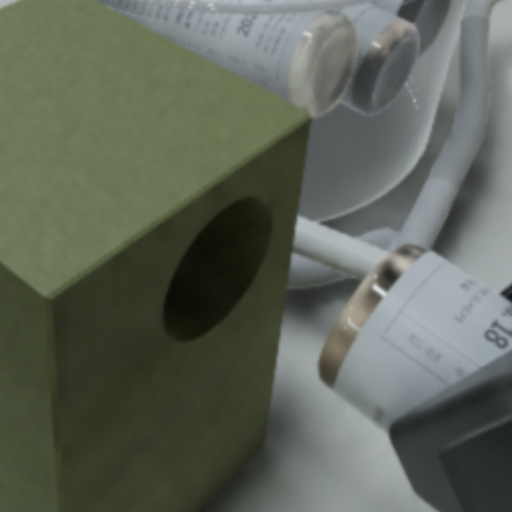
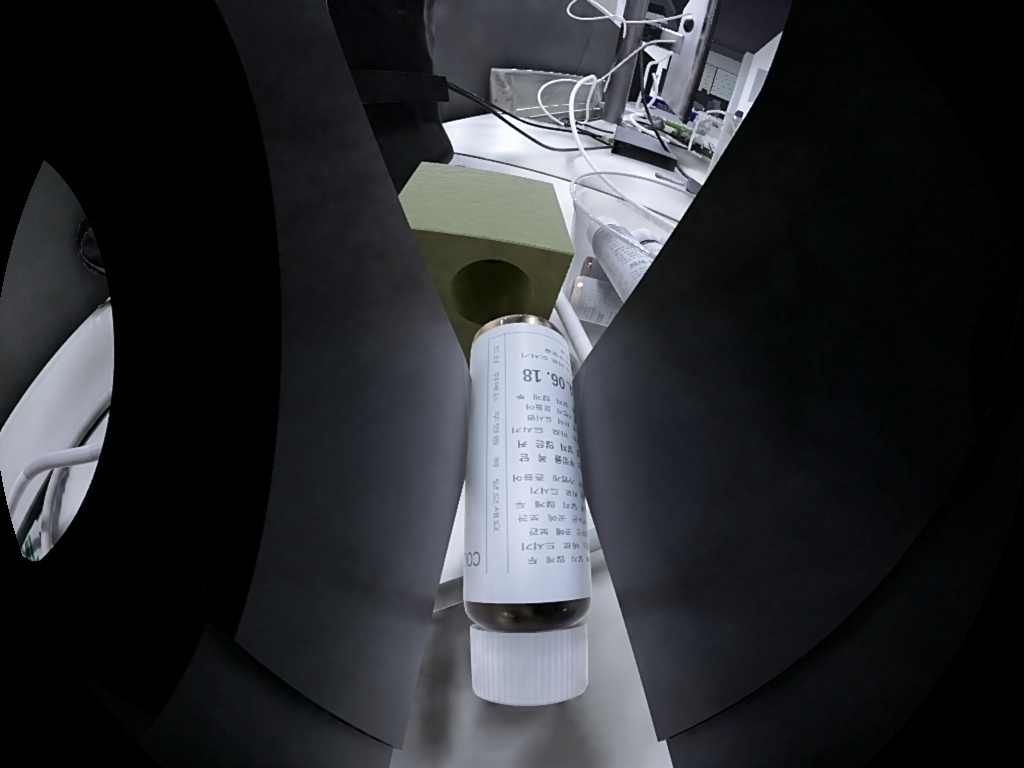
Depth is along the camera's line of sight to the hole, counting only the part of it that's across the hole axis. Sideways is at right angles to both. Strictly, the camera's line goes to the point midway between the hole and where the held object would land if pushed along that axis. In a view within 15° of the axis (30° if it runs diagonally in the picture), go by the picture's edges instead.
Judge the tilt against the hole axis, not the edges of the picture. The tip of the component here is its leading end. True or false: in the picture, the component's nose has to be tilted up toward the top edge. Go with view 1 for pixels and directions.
False
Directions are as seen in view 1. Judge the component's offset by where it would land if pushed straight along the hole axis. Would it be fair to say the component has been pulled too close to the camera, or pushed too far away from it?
pushed
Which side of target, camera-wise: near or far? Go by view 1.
Far.
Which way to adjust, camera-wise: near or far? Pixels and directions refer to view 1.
Near.
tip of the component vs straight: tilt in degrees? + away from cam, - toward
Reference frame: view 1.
-6.1°
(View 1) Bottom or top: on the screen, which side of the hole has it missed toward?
top
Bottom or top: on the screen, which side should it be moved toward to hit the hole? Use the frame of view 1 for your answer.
bottom
